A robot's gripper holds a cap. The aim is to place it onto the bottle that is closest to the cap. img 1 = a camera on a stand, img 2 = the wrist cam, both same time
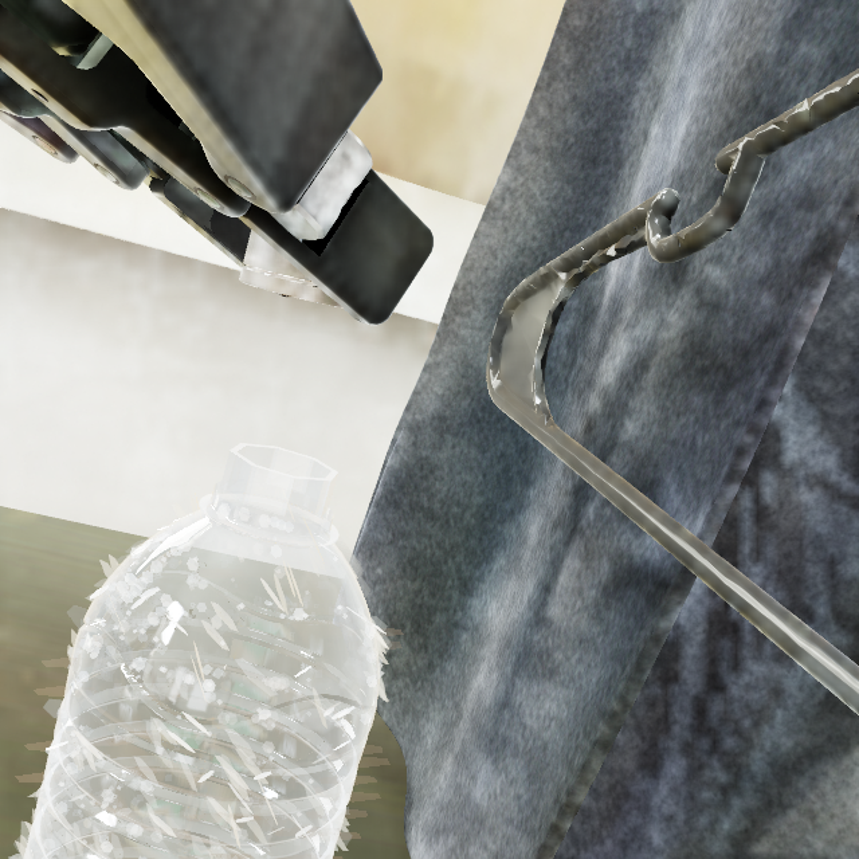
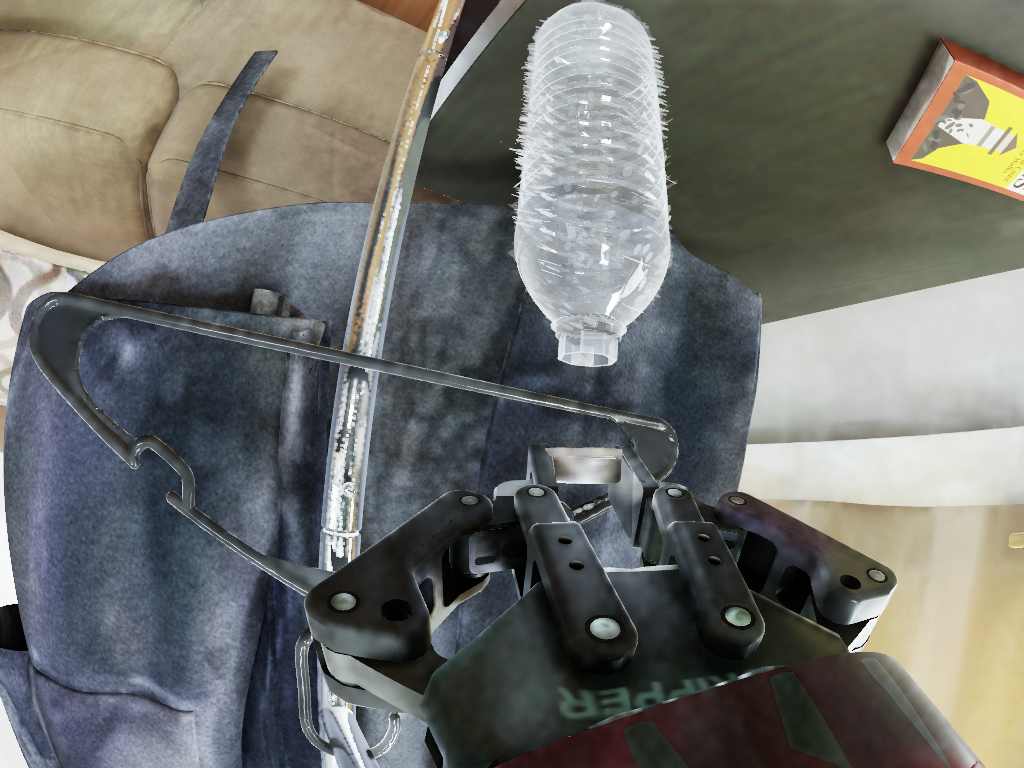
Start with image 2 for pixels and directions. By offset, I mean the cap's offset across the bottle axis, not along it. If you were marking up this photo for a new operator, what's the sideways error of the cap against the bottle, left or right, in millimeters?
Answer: Right, 1 mm
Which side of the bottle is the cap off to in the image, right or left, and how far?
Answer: Right, 1 mm
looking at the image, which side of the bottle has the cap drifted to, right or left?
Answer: right
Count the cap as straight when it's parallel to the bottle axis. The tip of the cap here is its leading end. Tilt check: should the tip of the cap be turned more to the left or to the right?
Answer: right
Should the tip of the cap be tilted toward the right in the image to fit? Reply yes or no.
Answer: yes
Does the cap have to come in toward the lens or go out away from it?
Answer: out
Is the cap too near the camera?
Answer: Yes
